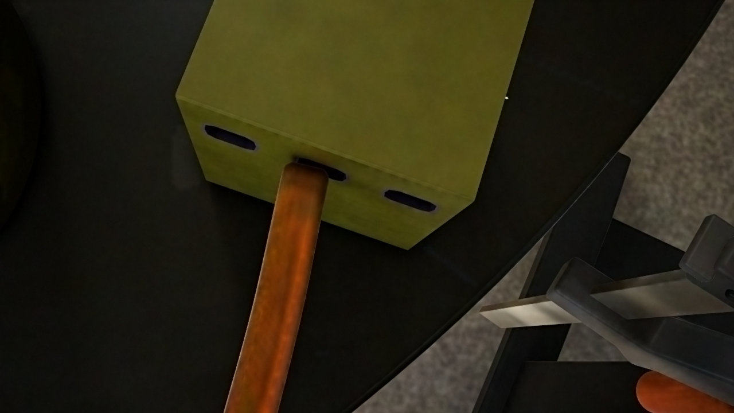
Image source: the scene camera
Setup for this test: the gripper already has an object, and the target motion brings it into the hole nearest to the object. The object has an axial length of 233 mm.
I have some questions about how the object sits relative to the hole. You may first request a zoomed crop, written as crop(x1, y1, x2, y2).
crop(210, 110, 440, 340)
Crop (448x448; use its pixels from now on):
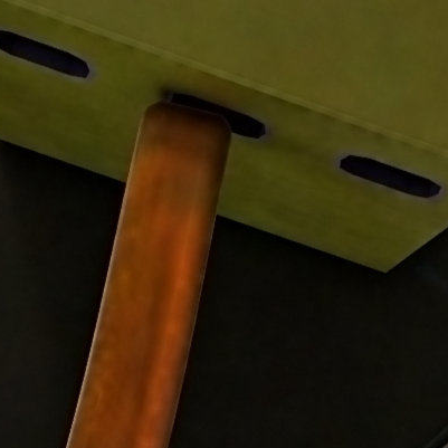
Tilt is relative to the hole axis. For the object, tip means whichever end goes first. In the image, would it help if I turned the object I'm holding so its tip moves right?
Yes
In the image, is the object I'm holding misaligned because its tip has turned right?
No
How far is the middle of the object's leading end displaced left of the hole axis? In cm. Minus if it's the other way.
0.27
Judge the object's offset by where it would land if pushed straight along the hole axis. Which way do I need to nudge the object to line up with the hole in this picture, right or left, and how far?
Right, 2.7 mm
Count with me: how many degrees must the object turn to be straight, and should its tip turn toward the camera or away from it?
3 degrees, toward the camera.
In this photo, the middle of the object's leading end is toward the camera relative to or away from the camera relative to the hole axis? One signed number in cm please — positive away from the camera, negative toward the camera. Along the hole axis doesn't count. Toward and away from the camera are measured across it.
-0.16
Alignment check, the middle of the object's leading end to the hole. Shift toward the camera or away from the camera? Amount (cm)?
away, 0.16 cm
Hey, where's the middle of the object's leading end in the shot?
(189, 111)
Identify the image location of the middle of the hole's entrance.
(216, 115)
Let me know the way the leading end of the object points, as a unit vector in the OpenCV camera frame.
[0.19, -0.95, 0.26]
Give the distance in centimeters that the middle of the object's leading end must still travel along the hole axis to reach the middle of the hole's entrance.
0.09 cm
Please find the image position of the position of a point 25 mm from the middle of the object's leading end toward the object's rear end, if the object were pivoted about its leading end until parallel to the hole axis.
(108, 339)
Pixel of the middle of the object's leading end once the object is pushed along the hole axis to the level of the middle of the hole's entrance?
(192, 103)
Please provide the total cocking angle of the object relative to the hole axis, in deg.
7 degrees
